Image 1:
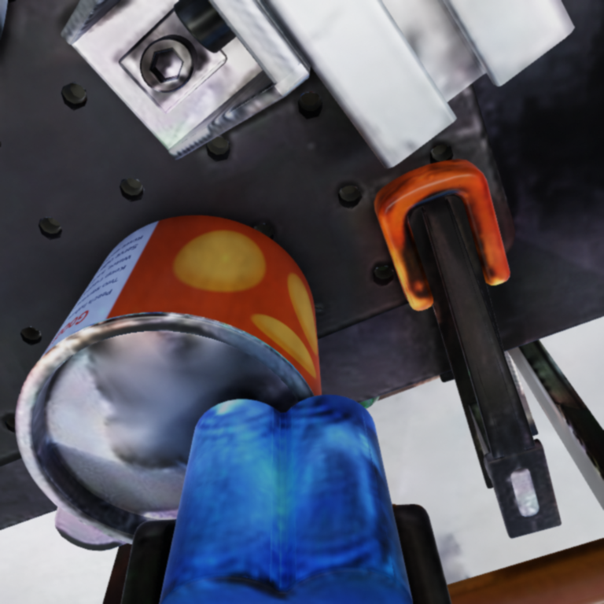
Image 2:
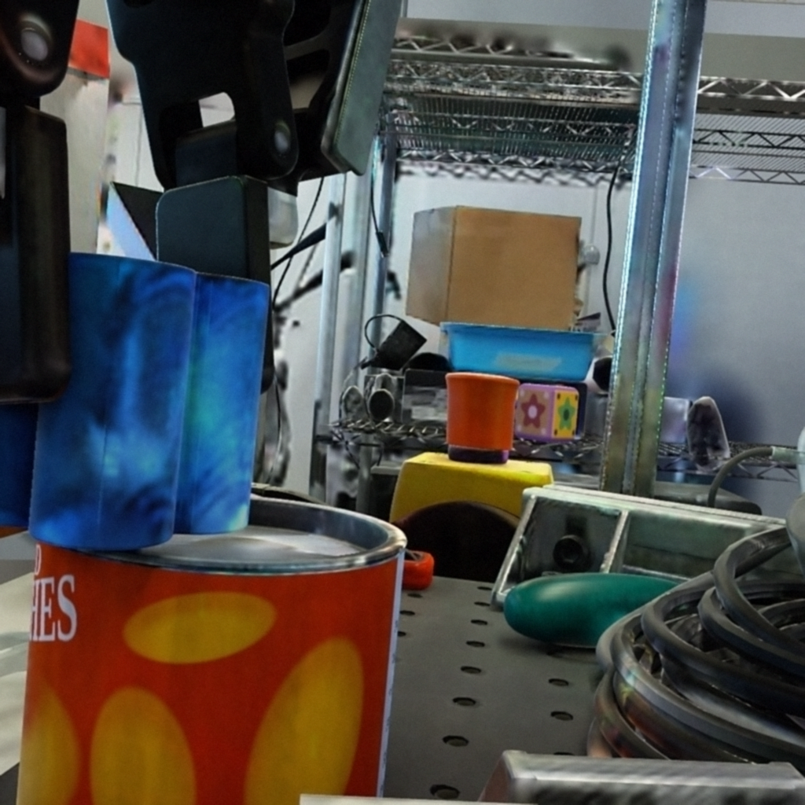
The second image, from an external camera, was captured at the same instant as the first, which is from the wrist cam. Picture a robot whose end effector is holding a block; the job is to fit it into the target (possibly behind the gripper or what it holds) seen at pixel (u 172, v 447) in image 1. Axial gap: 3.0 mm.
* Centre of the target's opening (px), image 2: (230, 524)
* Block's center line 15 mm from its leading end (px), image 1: (287, 523)
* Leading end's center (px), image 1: (287, 466)
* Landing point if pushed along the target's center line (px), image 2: (108, 536)
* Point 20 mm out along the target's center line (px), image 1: (155, 525)

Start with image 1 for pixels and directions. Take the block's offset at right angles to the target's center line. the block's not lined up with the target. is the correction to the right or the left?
to the left

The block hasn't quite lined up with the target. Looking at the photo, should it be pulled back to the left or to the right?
It should be pulled back to the left.
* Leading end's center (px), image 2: (109, 518)
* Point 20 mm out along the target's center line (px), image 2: (237, 414)
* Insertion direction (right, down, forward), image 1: [-0.03, -0.49, 0.87]
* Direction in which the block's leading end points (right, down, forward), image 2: [-0.10, 0.99, 0.05]
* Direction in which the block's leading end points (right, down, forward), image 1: [-0.03, -0.46, 0.89]

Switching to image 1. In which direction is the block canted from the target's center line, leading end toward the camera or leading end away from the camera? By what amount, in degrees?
Away, 1°
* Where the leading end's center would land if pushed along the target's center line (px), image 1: (287, 456)

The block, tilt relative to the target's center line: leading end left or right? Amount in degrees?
0°

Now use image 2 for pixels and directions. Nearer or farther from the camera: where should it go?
farther
